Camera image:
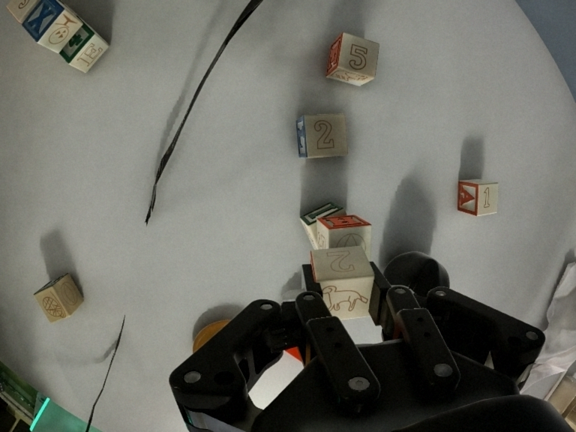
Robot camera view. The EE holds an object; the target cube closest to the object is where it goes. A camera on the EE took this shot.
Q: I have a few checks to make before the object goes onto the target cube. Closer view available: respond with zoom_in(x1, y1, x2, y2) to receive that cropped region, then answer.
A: zoom_in(240, 160, 380, 300)
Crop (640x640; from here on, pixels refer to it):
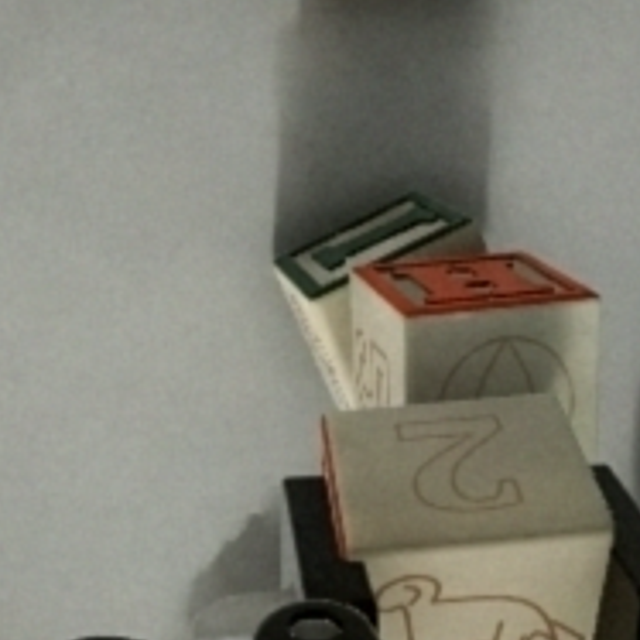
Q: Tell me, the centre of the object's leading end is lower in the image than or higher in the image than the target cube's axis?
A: Lower
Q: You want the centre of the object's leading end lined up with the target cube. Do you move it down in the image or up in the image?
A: Up
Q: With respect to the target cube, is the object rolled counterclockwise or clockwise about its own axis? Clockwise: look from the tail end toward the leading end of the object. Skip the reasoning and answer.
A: Counterclockwise
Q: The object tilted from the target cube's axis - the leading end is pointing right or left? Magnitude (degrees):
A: Right, 7.6 degrees
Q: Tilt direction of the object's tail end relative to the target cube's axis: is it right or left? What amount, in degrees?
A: Left, 7.6 degrees
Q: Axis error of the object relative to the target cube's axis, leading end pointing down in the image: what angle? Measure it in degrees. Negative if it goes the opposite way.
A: -11.8
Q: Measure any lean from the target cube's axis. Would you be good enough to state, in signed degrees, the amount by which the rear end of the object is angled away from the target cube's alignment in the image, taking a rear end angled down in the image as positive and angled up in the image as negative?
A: +11.8°
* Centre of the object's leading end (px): (438, 494)
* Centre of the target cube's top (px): (506, 410)
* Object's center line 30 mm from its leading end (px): (479, 638)
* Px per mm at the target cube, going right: 6.7
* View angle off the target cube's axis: 28.2 degrees
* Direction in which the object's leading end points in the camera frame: [-0.02, -0.40, 0.91]
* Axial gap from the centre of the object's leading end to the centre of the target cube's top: 8.9 mm
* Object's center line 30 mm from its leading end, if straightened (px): (518, 590)
